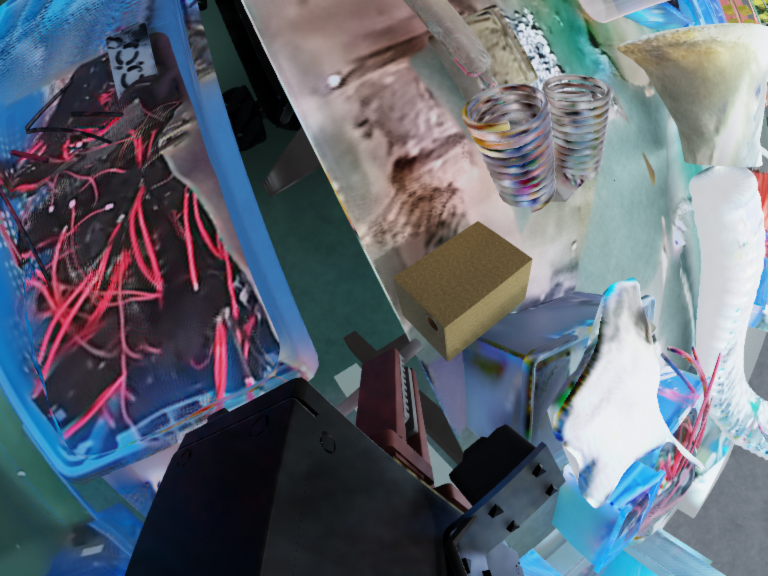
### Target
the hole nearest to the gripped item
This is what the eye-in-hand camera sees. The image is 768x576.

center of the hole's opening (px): [432, 324]
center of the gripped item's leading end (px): [420, 341]
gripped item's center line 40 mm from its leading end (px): [360, 395]
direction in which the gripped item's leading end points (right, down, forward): [0.74, -0.66, 0.14]
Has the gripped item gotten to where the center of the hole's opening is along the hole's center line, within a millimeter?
no
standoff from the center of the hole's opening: 9.3 mm
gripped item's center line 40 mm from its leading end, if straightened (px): [354, 388]
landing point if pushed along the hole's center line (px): [434, 330]
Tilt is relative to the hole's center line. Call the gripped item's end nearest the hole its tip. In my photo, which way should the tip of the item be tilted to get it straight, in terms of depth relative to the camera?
Away from the camera
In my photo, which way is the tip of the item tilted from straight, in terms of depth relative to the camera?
Toward the camera
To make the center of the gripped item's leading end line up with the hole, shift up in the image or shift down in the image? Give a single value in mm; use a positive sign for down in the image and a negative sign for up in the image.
-3.2
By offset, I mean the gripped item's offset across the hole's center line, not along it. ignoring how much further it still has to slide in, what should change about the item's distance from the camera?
make it closer
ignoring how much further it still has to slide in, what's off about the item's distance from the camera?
it's too far
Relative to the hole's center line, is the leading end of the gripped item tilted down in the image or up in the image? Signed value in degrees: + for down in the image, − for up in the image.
-6
